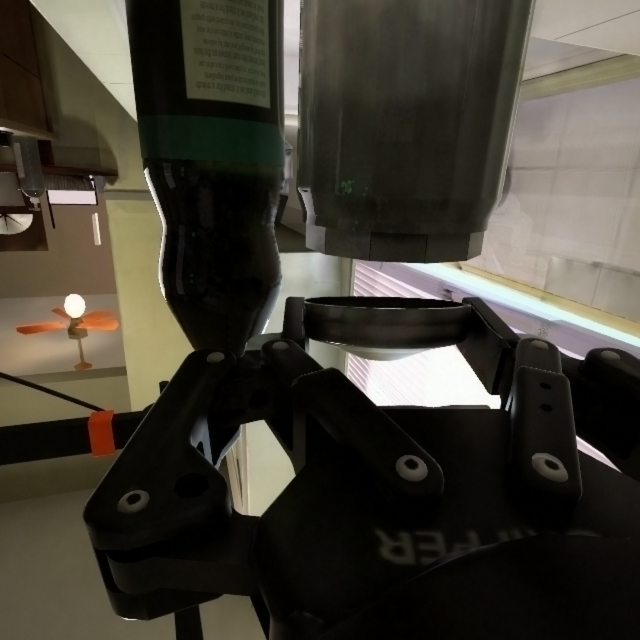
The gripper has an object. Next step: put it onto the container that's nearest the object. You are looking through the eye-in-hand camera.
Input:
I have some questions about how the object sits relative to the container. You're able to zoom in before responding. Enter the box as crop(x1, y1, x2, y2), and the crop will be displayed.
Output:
crop(210, 150, 560, 500)
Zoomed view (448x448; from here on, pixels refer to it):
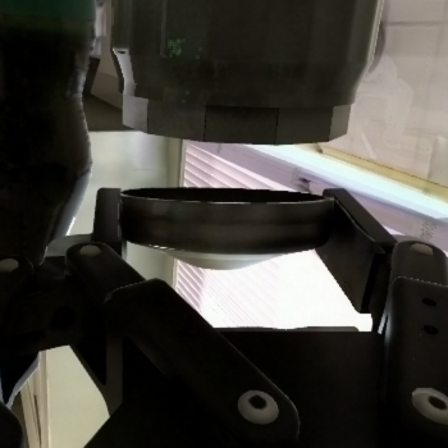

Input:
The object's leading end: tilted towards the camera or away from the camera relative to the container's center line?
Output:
Away

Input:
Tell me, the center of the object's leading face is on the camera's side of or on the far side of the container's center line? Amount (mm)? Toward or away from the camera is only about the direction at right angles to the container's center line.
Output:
Can't tell exactly from this view: probably between 2 mm to the far side and 12 mm to the far side. I'd look again from closer, or from another side.

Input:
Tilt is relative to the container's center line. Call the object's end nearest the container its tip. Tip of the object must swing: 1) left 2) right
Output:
2

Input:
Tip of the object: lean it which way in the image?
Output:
Right

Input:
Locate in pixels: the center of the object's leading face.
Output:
[220, 193]

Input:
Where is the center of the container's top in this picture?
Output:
[230, 125]

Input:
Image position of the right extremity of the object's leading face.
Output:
[333, 196]

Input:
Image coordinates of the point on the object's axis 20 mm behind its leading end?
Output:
[218, 256]

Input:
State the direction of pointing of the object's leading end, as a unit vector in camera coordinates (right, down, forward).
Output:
[0.02, -0.99, -0.12]

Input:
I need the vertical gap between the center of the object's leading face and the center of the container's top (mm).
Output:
23 mm

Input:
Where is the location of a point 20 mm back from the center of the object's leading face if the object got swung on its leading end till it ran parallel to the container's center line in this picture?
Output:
[215, 252]

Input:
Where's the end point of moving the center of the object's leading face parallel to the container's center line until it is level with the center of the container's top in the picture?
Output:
[227, 120]

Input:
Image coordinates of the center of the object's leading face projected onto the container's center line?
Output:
[223, 203]

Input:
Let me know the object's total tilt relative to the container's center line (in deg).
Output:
12°
